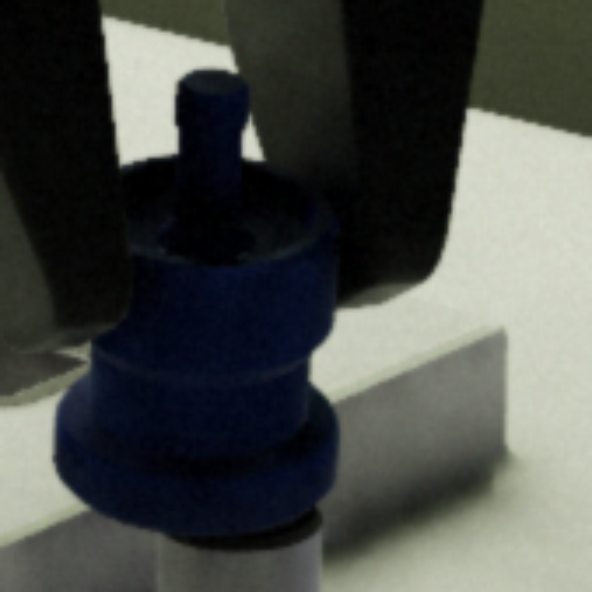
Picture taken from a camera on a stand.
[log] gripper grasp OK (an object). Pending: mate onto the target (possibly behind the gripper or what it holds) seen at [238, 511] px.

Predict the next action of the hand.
Swing the object's top 3° left and 8° away from the camera, pivoting on its bottom. Shift the object 2.2 mm right and 1.9 mm toward the camera. Then slide it straight on.

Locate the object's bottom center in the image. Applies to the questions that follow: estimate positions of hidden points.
(195,470)

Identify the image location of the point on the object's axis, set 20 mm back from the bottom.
(211,114)

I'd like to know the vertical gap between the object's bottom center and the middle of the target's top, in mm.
1.4 mm

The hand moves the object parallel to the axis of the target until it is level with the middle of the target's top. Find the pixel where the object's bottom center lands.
(195,497)

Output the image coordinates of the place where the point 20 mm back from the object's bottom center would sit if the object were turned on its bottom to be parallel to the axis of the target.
(194,93)
